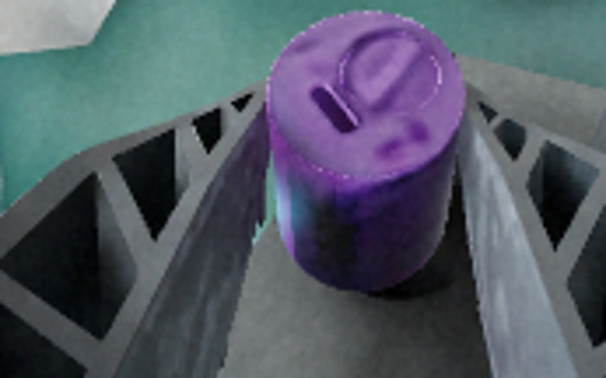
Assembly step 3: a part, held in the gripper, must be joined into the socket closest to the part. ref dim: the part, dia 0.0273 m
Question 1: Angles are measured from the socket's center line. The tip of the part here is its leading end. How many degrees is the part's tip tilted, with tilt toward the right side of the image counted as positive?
-9°
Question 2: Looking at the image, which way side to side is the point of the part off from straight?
Left
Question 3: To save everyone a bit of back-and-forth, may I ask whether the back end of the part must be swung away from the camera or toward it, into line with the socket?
Away
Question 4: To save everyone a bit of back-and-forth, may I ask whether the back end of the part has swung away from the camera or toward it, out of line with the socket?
Toward
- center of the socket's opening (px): (407, 212)
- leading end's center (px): (363, 202)
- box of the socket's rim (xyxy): [319, 141, 495, 300]
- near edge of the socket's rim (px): (428, 295)
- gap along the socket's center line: 3.9 mm
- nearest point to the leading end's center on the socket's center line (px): (403, 195)
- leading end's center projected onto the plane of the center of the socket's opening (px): (367, 218)
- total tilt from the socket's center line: 15°
